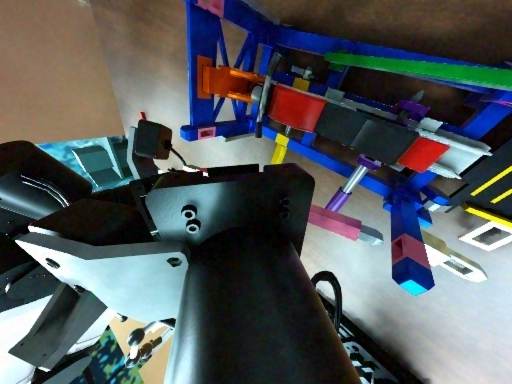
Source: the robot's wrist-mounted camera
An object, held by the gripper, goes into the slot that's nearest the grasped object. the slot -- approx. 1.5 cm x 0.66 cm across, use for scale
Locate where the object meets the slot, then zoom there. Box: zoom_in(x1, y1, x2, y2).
zoom_in(290, 170, 420, 300)
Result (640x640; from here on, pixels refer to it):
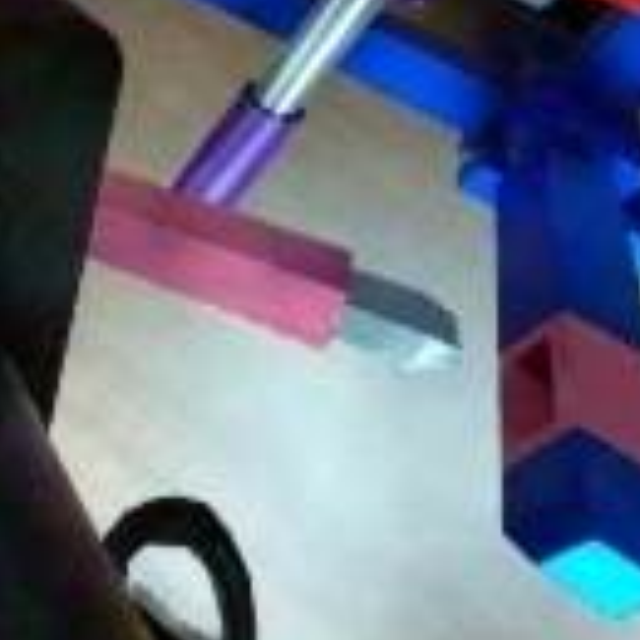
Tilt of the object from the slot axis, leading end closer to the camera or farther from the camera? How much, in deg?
Closer, 6°
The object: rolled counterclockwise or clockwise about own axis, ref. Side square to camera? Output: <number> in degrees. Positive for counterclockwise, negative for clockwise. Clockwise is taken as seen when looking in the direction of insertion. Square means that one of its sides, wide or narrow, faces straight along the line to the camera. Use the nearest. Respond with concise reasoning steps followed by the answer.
Across its leading end, its midline runs from [447, 356] to [461, 330]
Square to the camera, that would run from [448, 358] to [459, 327]
So it's rolled about 26° clockwise
Final answer: -26
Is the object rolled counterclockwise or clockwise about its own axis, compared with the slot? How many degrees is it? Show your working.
Across its leading end, its midline runs from [447, 356] to [461, 330]
Matched to the slot, that would run from [447, 354] to [461, 331]
So it's rolled about 10° counterclockwise
Final answer: Counterclockwise, 10°
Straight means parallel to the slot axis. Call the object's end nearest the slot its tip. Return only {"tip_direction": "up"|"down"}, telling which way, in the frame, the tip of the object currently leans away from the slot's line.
{"tip_direction": "up"}
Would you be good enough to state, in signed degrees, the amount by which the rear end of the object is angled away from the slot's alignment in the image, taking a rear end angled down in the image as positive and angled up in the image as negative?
+14°
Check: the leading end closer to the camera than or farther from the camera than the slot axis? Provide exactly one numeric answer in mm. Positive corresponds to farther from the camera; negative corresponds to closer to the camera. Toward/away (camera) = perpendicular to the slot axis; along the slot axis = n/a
-2.6
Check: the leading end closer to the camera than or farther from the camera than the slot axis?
Closer
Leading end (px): [454, 343]
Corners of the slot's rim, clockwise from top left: [512, 363], [550, 336], [557, 417], [514, 444]
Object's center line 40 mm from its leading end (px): [147, 229]
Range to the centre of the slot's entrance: 14.1 cm
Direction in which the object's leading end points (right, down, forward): [0.82, 0.30, -0.49]
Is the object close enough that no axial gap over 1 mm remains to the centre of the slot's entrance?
No
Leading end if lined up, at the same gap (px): [448, 337]
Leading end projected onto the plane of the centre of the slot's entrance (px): [541, 396]
